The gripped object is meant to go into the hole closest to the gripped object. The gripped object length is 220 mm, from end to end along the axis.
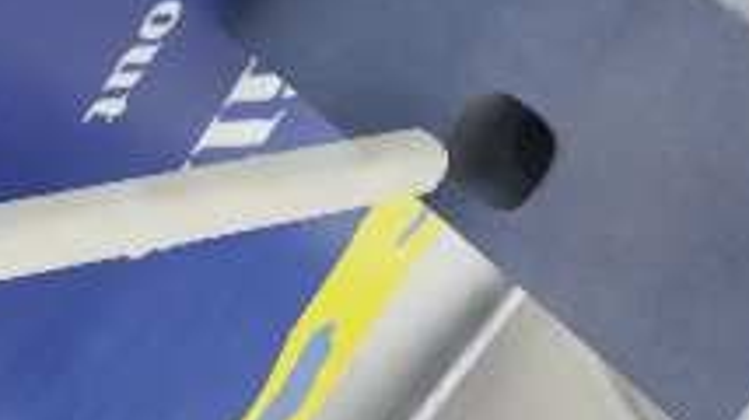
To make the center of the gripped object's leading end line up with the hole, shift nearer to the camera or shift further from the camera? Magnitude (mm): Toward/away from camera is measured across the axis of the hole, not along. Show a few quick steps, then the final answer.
Leading end at (422,160), hole at (498,151)
Gap along the axis ≈ 7.9 mm
Pushed straight in, it lands at (458,157)
Its miss has a component of 40.8 px further from the camera
Scale that way ≈ 9.94 px/mm
Offset = 40.8 / 9.94 = 4.1 mm
Answer: 4.1 mm nearer
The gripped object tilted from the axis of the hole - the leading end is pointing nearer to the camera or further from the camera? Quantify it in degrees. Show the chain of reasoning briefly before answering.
If it were straight, the gripped object would be seen about 25° from end-on
It's seen about 35° from end-on
Its back end leans 35 - 25 = 10° further from the camera, so its leading end points nearer to the camera
Answer: 10° nearer
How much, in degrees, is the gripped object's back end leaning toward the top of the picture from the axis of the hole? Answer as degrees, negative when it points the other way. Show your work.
Leading end at (422,160)
50 mm back along its center line: (51,231)
If it were straight, that would be at (138,184)
The difference has a component of 40.2 px toward the bottom of the picture
At about 13.32 px/mm, that's 40.2 / 13.32 = 3.0 mm
Its back end leans asin(3.0 / 50) = 3° that way, so its leading end points toward the top of the picture
Answer: -3
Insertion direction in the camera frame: [0.54, -0.08, 0.84]
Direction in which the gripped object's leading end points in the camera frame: [0.67, -0.14, 0.73]
